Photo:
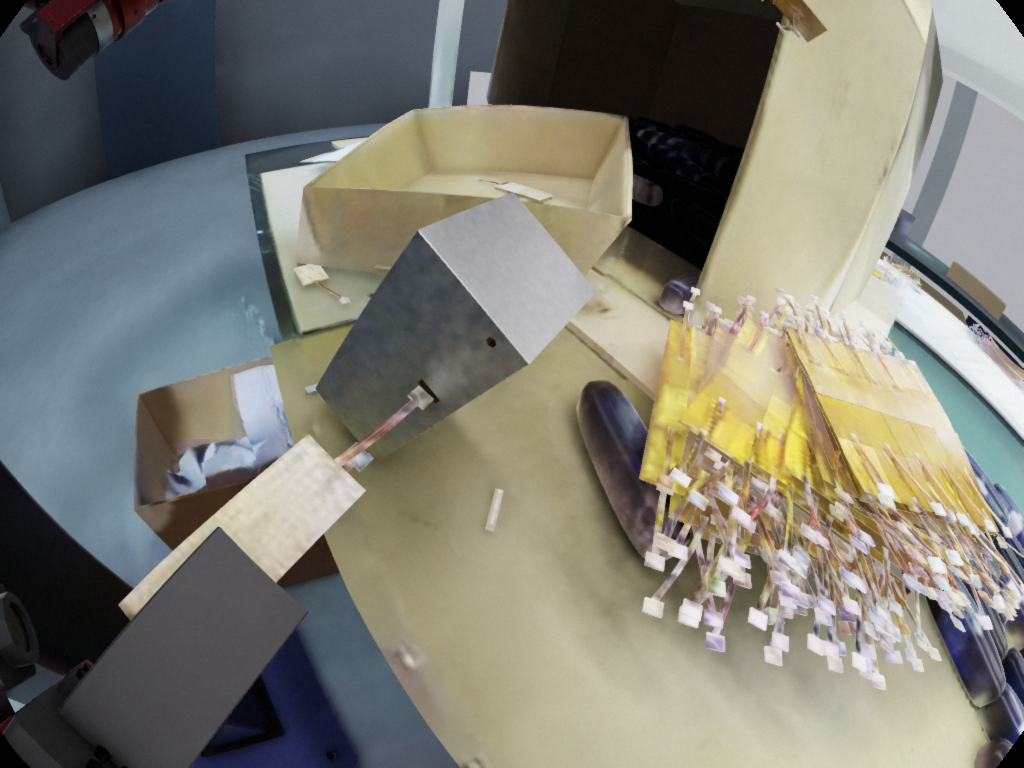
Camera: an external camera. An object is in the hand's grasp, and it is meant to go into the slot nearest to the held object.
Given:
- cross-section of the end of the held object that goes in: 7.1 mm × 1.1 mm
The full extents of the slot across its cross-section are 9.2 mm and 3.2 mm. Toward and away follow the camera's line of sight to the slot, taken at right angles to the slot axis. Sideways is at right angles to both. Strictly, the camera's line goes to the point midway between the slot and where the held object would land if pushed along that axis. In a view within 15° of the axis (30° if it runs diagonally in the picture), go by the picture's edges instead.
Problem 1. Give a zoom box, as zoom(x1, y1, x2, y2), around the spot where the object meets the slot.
zoom(350, 350, 460, 460)
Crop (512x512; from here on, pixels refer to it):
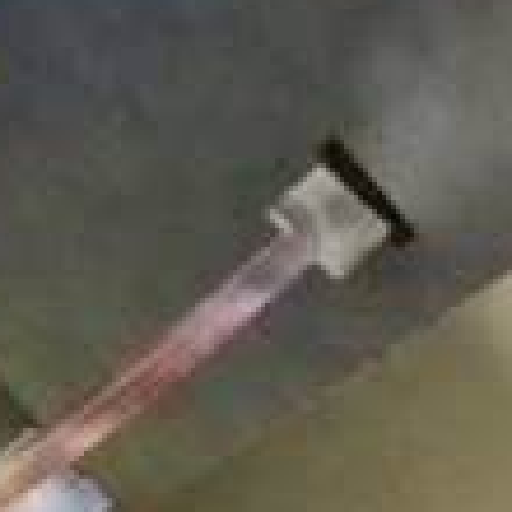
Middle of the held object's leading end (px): (354, 199)
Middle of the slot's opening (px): (367, 193)
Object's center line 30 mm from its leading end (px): (81, 432)
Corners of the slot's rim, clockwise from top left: (317, 153), (336, 137), (417, 233), (397, 248)
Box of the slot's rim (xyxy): [317, 137, 417, 248]
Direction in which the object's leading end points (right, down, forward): [0.46, -0.48, 0.75]
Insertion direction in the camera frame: [0.49, -0.53, 0.69]
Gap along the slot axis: 1.1 mm
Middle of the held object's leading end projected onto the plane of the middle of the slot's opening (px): (363, 191)
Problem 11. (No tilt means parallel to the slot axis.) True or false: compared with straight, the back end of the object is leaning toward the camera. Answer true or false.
true
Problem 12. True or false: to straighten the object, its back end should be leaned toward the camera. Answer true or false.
false
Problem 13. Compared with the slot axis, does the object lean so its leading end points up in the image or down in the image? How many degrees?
Down, 1°
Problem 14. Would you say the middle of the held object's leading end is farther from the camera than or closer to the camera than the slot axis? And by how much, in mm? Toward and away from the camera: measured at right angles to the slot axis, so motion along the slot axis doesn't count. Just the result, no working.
Farther, 0.2 mm
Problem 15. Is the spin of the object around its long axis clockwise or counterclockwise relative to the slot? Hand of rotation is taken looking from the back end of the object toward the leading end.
Counterclockwise
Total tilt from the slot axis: 5°
